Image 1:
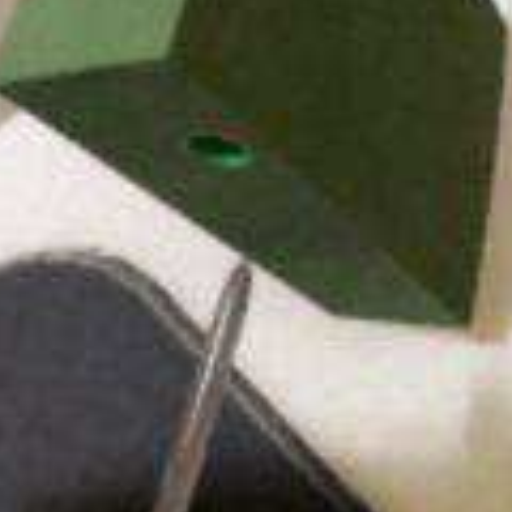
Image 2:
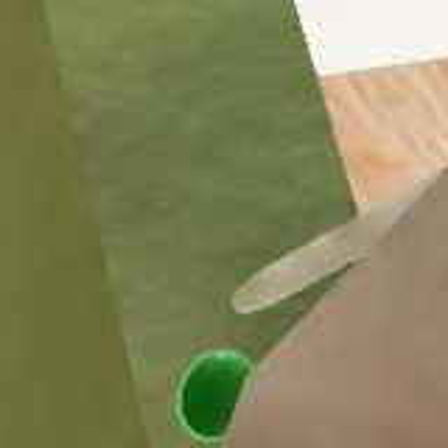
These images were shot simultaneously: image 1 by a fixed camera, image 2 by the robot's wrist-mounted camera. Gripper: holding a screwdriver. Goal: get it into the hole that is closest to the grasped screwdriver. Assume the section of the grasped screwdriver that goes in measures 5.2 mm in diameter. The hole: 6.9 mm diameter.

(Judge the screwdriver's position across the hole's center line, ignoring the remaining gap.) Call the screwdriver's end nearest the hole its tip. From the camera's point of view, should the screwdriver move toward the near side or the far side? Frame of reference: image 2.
Toward the far side.
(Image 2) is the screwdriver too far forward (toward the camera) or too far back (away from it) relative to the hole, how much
too far forward, 2.0 mm
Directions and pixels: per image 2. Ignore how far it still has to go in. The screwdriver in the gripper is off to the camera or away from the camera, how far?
To the camera, 2.0 mm.
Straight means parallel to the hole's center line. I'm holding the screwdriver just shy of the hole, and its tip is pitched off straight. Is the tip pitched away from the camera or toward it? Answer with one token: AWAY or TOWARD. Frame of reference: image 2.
TOWARD
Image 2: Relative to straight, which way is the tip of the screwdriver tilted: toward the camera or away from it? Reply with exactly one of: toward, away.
toward
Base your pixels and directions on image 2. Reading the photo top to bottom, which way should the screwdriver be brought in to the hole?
Toward the bottom
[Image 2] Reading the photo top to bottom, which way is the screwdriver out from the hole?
Toward the top
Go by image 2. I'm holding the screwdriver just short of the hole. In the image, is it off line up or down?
up
